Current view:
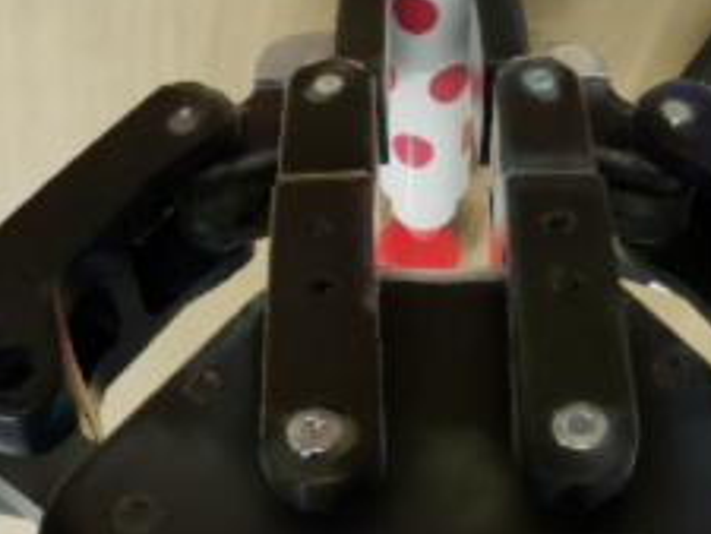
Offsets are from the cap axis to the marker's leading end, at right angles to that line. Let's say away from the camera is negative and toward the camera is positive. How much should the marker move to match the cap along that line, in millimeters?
+1.8 mm
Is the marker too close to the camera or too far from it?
Too far
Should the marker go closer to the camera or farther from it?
Closer
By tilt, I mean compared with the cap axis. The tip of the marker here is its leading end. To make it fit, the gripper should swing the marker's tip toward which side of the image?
Left
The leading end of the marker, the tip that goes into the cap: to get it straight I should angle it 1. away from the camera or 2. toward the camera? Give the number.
2
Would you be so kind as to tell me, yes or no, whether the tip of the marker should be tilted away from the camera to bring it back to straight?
No
